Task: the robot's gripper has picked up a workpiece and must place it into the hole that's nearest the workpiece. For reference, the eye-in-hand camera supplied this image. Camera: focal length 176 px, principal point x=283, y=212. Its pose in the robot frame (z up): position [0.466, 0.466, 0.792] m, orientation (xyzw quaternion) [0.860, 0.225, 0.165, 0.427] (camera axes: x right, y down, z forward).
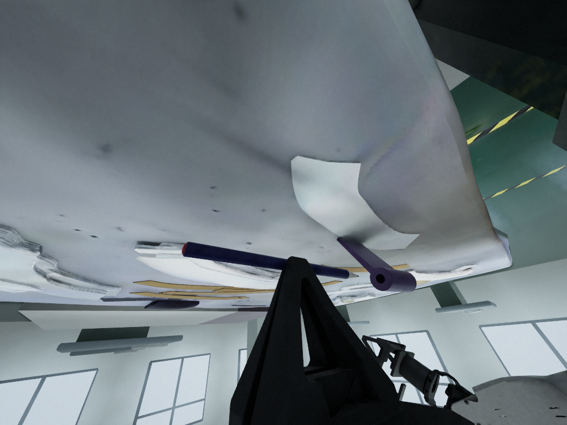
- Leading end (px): x=358, y=276
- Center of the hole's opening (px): x=380, y=278
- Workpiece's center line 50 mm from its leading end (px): x=316, y=269
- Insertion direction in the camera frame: [0.84, 0.25, 0.48]
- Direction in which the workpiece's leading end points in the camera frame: [0.84, 0.27, 0.48]
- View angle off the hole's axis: 31°
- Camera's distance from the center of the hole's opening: 20.2 cm
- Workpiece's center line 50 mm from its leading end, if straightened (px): x=316, y=271
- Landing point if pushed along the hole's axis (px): x=377, y=278
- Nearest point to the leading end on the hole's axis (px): x=361, y=276

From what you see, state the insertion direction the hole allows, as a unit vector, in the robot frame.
[1.00, 0.00, 0.00]

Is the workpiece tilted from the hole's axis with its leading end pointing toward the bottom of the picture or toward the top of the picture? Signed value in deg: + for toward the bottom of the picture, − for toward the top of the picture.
1

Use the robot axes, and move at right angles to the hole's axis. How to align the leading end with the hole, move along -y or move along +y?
+y

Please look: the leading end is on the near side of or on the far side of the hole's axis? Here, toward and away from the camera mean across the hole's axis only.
Far side

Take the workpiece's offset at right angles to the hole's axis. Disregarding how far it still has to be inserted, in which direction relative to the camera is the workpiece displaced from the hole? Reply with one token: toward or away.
away

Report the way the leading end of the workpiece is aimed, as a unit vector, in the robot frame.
[1.00, -0.02, 0.02]
